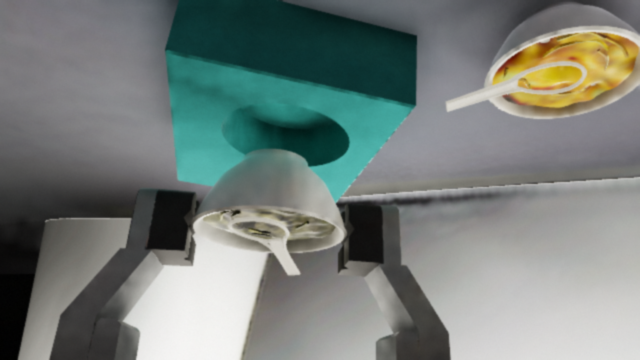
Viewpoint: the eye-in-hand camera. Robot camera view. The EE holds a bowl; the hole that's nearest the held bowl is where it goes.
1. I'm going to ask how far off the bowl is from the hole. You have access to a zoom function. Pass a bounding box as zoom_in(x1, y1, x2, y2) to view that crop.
zoom_in(130, 0, 410, 280)
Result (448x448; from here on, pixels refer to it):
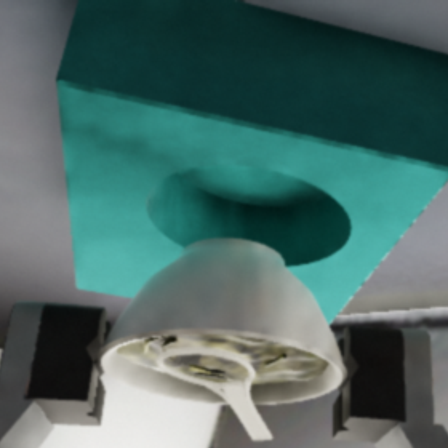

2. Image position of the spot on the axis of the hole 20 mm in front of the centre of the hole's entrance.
(236, 312)

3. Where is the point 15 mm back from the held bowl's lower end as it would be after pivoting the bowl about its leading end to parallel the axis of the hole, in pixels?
(221, 337)

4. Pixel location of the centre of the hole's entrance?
(249, 222)

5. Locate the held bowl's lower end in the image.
(232, 261)

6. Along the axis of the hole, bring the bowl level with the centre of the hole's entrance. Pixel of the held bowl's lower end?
(241, 196)

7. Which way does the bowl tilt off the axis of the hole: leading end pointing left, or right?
Left

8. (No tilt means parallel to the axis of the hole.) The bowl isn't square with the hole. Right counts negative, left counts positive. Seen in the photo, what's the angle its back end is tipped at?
-3°

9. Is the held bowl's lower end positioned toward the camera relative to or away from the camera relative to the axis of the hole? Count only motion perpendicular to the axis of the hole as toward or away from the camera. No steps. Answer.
Toward

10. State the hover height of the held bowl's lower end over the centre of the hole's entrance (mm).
14.2 mm
